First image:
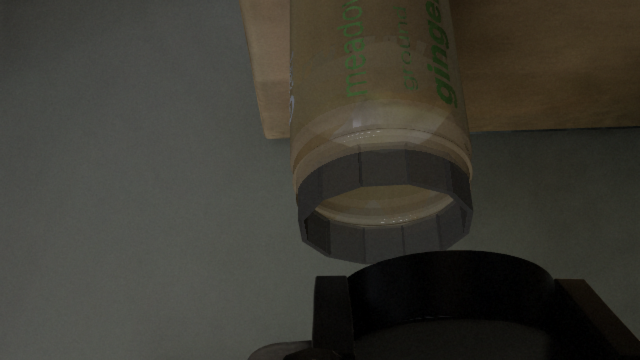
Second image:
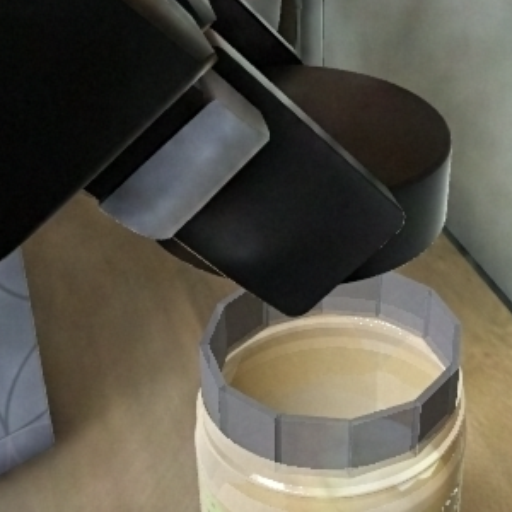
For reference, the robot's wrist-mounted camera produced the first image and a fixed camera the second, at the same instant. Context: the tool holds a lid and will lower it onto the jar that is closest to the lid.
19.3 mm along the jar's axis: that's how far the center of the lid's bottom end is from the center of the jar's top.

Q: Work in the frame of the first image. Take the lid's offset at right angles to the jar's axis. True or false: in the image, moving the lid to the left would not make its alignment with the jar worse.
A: True

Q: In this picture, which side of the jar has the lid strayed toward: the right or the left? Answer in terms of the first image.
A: It has strayed toward the right.

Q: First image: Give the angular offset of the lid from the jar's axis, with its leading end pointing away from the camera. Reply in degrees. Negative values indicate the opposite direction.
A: -1

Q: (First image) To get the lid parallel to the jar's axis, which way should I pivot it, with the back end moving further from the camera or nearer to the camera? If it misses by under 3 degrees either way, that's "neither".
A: neither

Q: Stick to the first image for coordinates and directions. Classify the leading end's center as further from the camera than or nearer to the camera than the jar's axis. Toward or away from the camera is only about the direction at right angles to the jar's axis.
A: Nearer

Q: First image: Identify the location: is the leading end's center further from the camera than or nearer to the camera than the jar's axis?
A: Nearer

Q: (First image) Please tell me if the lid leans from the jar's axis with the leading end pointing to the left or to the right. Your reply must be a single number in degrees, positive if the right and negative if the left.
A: 1

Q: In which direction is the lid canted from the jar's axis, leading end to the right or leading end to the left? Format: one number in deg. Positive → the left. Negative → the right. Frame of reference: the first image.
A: -1

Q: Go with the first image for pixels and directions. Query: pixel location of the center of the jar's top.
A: (385, 226)

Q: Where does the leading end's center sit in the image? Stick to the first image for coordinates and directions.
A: (443, 295)

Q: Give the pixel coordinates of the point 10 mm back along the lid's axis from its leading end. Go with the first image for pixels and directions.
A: (446, 337)

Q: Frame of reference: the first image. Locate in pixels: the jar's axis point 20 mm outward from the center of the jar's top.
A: (390, 303)

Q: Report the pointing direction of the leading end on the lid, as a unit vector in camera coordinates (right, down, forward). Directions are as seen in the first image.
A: [0.00, -0.86, 0.50]

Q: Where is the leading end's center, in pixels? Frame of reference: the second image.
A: (297, 200)

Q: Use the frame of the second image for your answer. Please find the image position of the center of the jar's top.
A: (334, 333)

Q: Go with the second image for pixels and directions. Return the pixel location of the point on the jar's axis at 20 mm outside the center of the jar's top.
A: (336, 229)

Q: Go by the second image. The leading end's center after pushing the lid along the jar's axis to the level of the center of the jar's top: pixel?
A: (297, 296)

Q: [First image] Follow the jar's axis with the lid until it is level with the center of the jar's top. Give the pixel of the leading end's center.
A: (435, 220)
